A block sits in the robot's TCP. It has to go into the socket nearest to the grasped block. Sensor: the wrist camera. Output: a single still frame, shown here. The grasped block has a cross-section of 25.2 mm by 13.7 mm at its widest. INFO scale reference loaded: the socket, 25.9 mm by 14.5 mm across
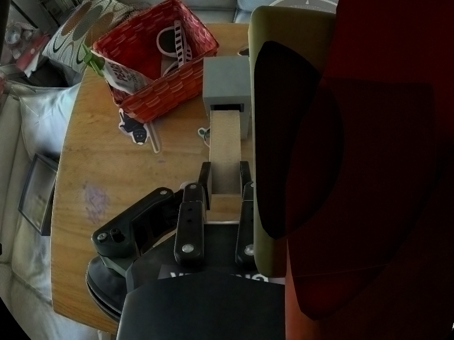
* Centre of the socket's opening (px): (227, 108)
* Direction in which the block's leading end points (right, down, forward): [-0.01, -0.95, 0.30]
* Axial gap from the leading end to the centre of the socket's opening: 9.1 mm
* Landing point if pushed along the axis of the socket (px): (224, 105)
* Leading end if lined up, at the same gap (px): (227, 117)
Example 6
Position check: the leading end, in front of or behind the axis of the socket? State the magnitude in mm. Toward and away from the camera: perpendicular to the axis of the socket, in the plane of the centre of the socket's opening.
In front, 6.2 mm
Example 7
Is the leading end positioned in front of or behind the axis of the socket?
In front
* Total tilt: 4°
